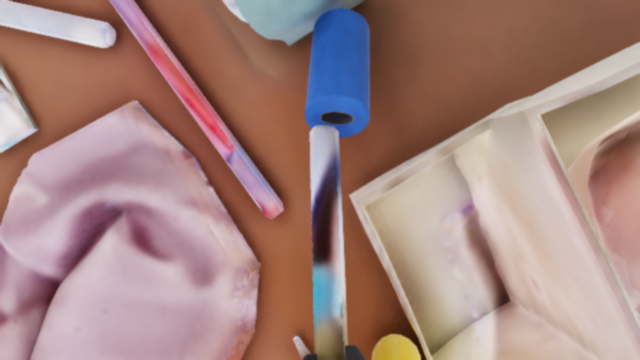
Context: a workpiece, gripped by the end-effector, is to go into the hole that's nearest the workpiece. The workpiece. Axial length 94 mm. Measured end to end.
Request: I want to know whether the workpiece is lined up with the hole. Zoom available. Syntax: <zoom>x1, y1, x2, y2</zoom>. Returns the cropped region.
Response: <zoom>270, 80, 390, 200</zoom>
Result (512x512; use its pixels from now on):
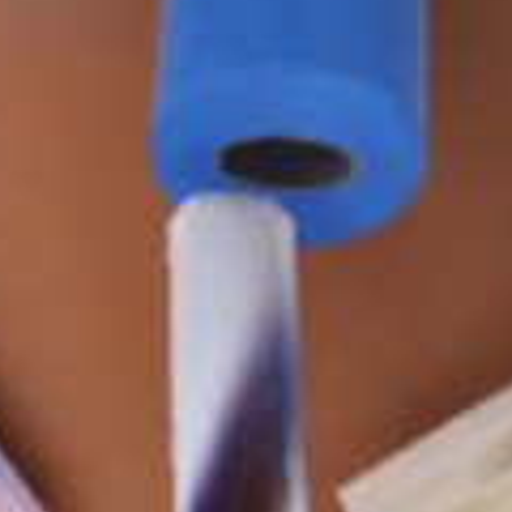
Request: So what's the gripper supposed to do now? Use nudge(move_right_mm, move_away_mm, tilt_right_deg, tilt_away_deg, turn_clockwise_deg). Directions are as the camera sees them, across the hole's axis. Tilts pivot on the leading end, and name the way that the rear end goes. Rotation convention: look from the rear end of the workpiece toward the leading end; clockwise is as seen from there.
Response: nudge(4.0, -0.6, -5, -12, 0)
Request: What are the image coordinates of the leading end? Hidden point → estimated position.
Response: x=229, y=201
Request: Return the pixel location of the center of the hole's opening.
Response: x=286, y=163
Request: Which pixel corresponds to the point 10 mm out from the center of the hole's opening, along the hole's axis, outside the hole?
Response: x=281, y=272
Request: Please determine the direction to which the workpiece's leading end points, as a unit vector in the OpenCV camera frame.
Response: [-0.02, -0.94, 0.33]
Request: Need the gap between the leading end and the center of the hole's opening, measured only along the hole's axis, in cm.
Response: 0.34
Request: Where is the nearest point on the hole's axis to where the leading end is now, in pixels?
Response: x=285, y=199
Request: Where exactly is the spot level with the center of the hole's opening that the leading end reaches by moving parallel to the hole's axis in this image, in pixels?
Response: x=232, y=165
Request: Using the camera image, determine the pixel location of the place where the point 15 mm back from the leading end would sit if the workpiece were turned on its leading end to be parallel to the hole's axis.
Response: x=218, y=372
